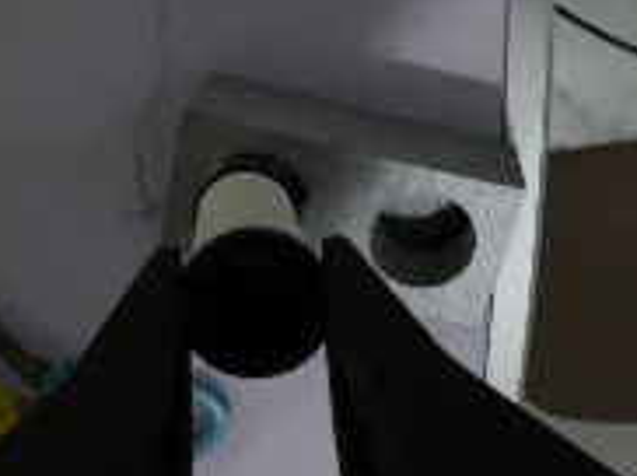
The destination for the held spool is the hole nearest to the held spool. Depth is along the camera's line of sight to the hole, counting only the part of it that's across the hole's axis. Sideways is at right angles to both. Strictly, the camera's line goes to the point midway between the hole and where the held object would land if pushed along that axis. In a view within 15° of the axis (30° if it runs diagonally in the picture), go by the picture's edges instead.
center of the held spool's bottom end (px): x=245, y=212
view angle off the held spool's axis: 12°
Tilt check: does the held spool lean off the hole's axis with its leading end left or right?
left
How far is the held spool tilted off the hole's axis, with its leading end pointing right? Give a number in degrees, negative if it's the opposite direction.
-5
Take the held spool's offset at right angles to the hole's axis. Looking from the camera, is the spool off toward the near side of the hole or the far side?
Near side
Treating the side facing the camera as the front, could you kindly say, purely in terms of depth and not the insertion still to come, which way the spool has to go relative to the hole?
Toward the back
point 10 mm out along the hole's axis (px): x=246, y=221
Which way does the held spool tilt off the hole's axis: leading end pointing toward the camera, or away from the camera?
away
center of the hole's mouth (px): x=256, y=201
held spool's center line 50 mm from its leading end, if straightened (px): x=167, y=370
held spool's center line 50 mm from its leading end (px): x=242, y=298
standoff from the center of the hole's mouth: 27.7 mm
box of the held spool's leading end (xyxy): [192, 160, 298, 261]
